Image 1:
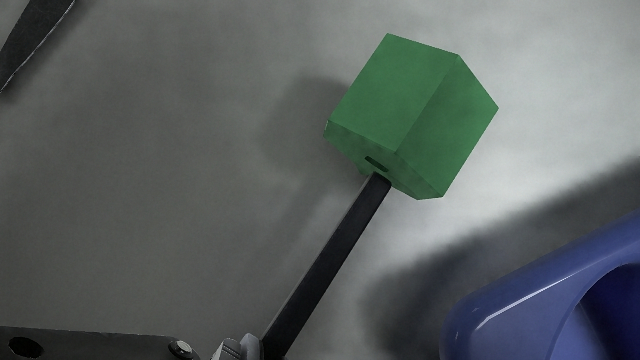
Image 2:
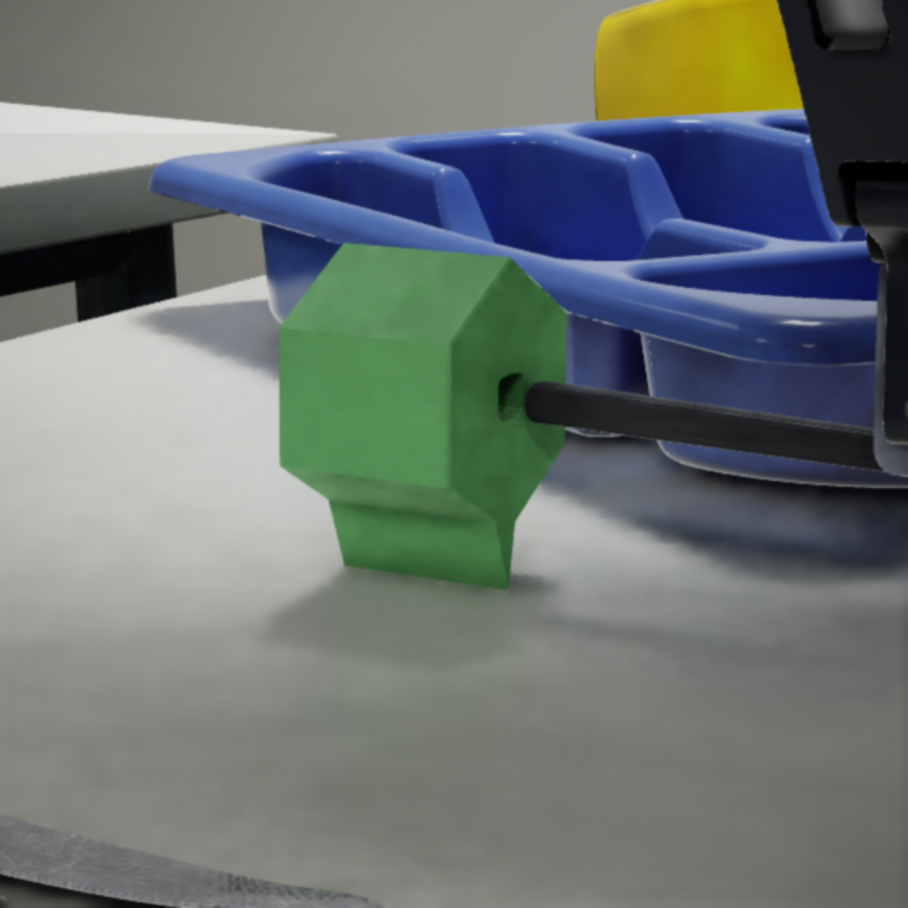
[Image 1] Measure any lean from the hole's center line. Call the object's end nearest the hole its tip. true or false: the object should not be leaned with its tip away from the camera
false

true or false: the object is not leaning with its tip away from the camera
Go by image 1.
true

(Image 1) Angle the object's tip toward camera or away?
away

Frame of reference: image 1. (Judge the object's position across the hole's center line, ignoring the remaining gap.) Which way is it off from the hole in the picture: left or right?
Right

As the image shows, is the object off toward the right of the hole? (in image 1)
Yes

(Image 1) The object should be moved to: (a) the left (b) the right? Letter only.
a

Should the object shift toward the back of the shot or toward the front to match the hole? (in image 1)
Toward the front

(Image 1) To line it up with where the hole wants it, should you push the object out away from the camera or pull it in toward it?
Pull in

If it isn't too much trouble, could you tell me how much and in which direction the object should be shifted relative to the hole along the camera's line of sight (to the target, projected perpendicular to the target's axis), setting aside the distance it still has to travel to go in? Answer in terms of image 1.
1.7 mm toward the camera
